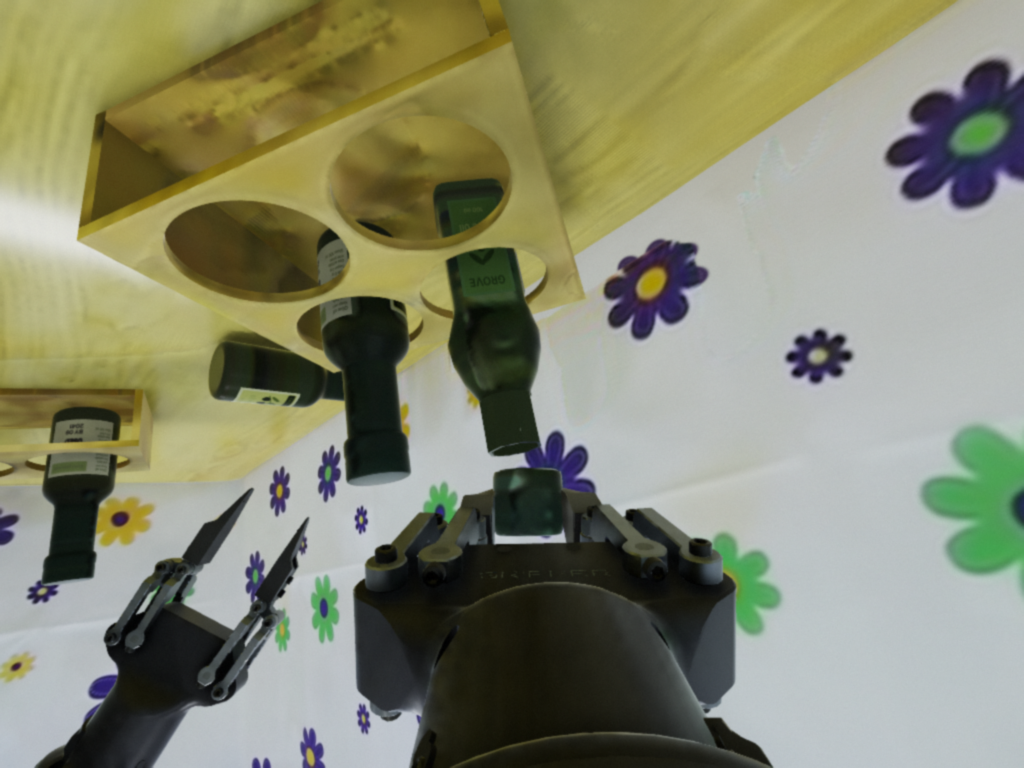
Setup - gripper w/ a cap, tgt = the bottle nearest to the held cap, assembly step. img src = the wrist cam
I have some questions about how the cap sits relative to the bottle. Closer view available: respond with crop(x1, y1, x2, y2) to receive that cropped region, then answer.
crop(450, 430, 590, 570)
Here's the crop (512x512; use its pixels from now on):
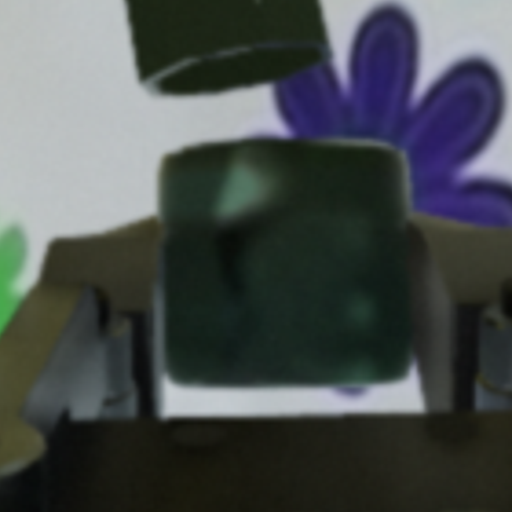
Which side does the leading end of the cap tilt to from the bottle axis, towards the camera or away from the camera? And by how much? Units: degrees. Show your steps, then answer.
If it were straight, the cap would be seen about 81° from end-on
It's seen about 85° from end-on
Its tail end leans 85 - 81 = 4° away from the camera, so its leading end points towards the camera
Final answer: Towards, 4°
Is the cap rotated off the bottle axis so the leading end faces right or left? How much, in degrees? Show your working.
Leading end at (282, 147)
20 mm back along its center line: (286, 310)
If it were straight, that would be at (314, 307)
The difference has a component of 27.9 px left
At about 8.09 px/mm, that's 27.9 / 8.09 = 3.4 mm
Its tail end leans asin(3.4 / 20) = 10° that way, so its leading end points right
Final answer: Right, 10°
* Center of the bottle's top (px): (239, 70)
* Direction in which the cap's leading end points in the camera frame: [-0.02, -0.96, 0.27]
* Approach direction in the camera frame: [-0.19, -0.92, 0.34]
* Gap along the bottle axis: 10.8 mm
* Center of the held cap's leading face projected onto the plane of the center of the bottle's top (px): (266, 65)
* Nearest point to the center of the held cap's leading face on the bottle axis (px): (255, 153)
